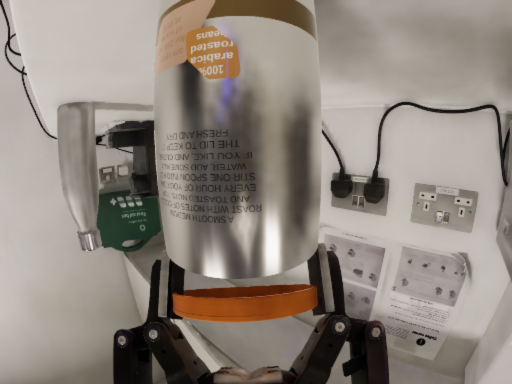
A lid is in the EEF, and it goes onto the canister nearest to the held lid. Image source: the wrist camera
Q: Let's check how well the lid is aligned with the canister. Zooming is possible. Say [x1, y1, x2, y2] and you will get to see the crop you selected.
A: [50, 104, 330, 384]
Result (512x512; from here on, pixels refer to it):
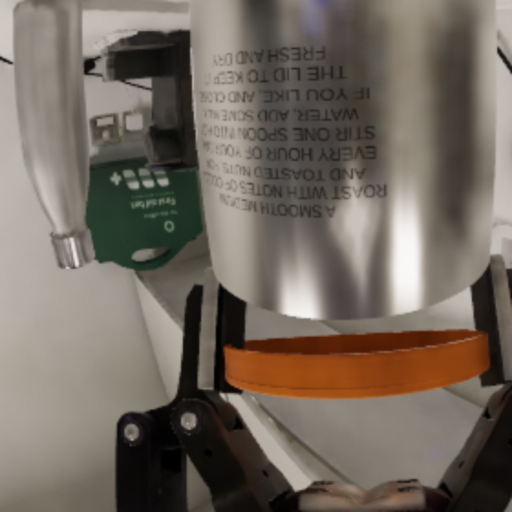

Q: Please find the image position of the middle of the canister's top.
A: (350, 245)

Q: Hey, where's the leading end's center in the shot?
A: (355, 341)

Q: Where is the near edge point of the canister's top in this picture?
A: (354, 320)

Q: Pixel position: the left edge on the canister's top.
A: (216, 248)

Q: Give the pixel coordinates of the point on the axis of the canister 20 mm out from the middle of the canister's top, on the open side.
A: (353, 310)

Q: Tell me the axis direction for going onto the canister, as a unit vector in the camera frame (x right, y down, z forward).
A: [-0.02, -0.98, -0.21]

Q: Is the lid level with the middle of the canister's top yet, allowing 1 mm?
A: no

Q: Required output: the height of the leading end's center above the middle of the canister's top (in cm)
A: 3.11 cm

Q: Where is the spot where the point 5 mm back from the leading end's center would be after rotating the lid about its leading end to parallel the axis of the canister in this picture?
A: (356, 354)

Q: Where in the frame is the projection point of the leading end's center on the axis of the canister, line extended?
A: (355, 342)

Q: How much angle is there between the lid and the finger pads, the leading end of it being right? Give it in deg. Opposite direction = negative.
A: -0.5

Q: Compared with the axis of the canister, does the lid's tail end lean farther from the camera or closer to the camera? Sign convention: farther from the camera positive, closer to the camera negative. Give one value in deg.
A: -31.0

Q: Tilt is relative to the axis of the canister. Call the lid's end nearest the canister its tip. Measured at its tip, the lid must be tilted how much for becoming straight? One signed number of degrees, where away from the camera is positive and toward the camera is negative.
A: -31.0°

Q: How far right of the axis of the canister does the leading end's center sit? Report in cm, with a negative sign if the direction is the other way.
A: 0.02
